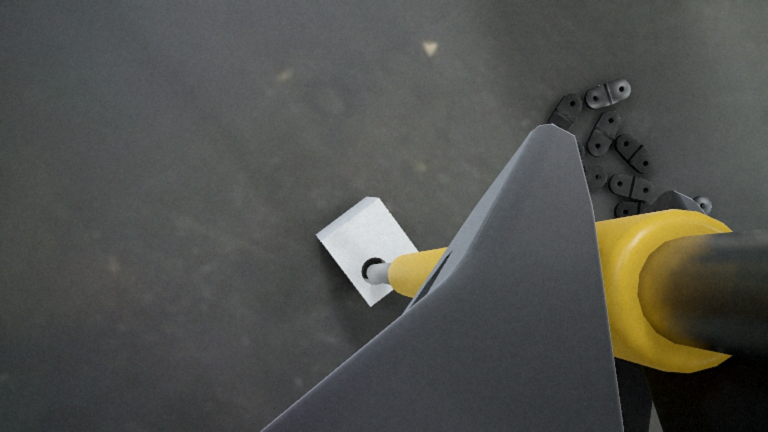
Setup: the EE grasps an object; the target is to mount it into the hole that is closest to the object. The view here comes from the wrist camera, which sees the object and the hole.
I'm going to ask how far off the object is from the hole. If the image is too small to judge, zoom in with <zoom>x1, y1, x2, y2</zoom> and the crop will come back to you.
<zoom>330, 230, 430, 330</zoom>
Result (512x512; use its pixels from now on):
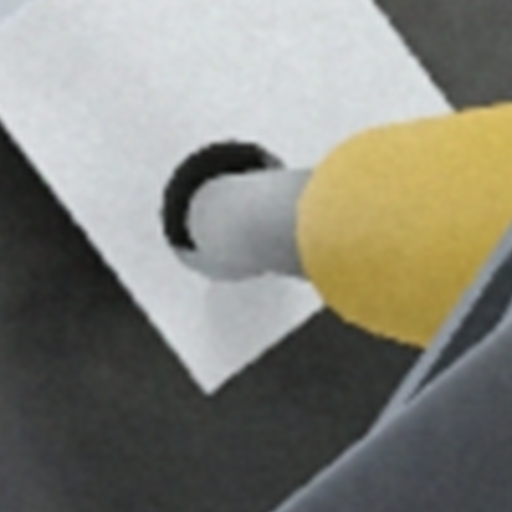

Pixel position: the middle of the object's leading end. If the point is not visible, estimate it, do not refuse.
[230, 219]

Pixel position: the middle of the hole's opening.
[231, 211]

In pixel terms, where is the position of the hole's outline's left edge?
[160, 212]

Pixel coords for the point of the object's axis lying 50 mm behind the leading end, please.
[302, 223]

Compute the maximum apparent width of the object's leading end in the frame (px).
89 px

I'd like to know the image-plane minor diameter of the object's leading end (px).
86 px

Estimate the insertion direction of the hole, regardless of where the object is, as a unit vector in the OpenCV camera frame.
[-0.15, -0.04, 0.99]

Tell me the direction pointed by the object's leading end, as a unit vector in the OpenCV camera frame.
[-0.10, 0.08, 0.99]

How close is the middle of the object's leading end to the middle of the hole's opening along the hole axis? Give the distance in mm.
Hard to tell when looking along the axis: probably 0 to 19 mm. A look from the side would help.

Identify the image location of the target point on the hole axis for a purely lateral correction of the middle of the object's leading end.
[233, 213]

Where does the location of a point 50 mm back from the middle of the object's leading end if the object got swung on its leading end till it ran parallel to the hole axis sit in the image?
[340, 319]

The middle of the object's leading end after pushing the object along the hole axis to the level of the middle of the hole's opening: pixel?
[228, 217]

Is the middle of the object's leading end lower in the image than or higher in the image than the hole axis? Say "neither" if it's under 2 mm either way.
neither

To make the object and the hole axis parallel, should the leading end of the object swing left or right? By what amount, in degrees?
left, 3 degrees

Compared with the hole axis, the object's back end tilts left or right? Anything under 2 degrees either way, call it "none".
left

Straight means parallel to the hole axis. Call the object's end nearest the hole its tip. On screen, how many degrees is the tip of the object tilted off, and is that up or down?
7°, down

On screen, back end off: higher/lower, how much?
Higher, 7°
